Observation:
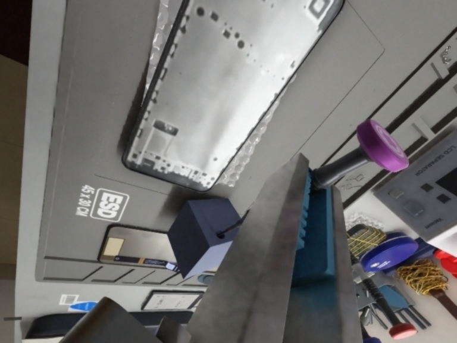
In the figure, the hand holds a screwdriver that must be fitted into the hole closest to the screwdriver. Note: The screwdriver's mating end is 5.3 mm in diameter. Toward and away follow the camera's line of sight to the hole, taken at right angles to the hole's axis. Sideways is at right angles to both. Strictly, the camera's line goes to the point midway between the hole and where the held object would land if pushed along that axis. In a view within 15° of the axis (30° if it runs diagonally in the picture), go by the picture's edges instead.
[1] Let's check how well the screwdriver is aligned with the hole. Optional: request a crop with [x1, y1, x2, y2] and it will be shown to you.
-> [160, 180, 260, 280]
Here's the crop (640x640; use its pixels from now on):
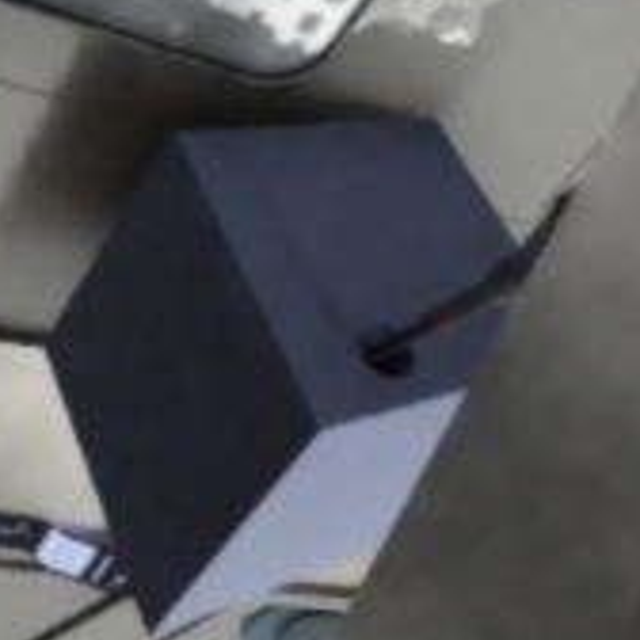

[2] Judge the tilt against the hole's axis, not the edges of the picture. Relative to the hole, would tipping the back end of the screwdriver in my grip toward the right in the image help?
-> No

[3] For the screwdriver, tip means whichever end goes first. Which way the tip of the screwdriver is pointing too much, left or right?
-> It points too much to the left.

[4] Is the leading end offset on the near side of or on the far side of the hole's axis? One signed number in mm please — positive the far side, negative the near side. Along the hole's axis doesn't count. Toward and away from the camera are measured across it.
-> -4

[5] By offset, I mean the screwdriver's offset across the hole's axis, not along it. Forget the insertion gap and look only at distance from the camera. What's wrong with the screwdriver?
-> Too close to the camera.

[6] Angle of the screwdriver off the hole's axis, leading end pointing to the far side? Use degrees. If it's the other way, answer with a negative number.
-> 17
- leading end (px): (365, 358)
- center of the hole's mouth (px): (385, 348)
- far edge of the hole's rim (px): (399, 330)
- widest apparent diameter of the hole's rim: 68 px
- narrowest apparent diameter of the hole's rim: 47 px
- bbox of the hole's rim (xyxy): [355, 319, 414, 378]
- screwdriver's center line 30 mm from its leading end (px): (497, 285)
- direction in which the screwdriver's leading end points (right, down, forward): [-0.51, 0.50, 0.70]

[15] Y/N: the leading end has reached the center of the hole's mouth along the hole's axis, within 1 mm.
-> yes
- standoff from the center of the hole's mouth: 0 mm
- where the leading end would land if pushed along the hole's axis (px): (364, 360)
